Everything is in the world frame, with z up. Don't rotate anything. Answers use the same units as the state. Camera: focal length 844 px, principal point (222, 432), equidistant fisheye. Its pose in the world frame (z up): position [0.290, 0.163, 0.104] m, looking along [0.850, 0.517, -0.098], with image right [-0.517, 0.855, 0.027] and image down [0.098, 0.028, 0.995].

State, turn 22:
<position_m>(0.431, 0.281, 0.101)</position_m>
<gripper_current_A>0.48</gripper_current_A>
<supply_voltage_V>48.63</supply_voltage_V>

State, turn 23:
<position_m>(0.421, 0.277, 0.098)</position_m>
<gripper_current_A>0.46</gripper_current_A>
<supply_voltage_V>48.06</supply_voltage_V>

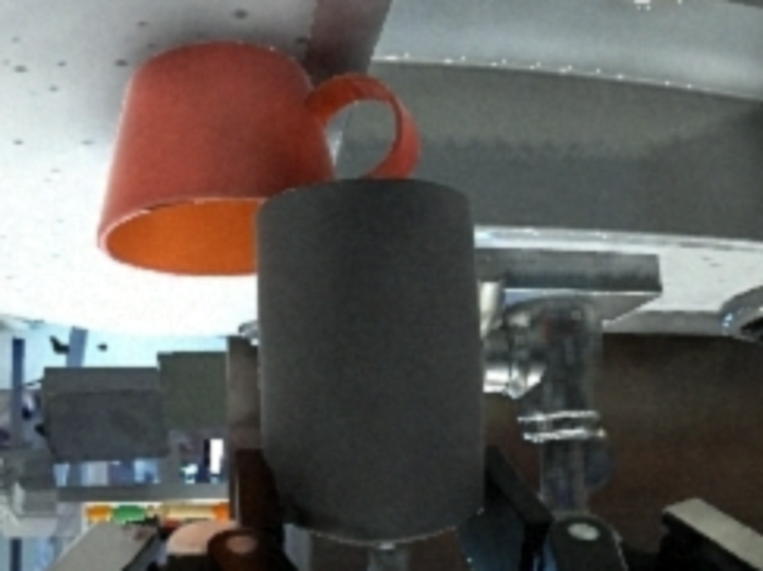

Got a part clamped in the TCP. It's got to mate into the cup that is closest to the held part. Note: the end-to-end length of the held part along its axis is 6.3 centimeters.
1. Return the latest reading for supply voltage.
48.06 V

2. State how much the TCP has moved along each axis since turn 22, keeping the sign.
(-0.010, -0.004, -0.003)
